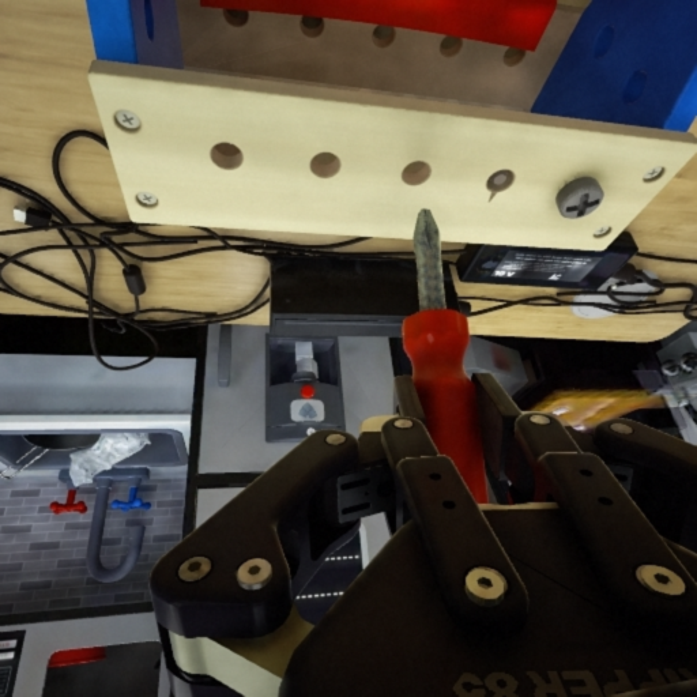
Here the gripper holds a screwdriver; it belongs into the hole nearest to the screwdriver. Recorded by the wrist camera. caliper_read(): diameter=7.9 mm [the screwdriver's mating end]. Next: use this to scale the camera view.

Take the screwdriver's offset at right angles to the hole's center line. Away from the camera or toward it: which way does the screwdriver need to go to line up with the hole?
toward
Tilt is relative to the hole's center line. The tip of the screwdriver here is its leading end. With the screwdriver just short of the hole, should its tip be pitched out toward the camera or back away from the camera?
Back away from the camera
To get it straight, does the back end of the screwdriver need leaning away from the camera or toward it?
Toward the camera
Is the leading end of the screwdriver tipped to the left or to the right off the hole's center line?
Right
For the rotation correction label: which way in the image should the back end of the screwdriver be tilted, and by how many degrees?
Right, 6.7°
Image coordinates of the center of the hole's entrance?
(416, 173)
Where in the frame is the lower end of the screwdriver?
(424, 211)
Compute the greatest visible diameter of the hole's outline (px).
28
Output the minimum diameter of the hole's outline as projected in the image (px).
21
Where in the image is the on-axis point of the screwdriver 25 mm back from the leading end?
(428, 261)
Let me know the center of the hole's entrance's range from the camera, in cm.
21.9 cm
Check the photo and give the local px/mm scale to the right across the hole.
2.3
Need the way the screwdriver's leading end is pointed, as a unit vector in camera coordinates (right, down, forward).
[-0.01, -0.93, 0.37]
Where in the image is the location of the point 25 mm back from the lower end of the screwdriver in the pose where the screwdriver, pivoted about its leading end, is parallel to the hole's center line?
(435, 256)
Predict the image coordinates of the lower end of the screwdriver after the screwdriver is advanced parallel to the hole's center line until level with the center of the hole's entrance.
(417, 180)
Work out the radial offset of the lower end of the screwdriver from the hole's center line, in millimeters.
3.7
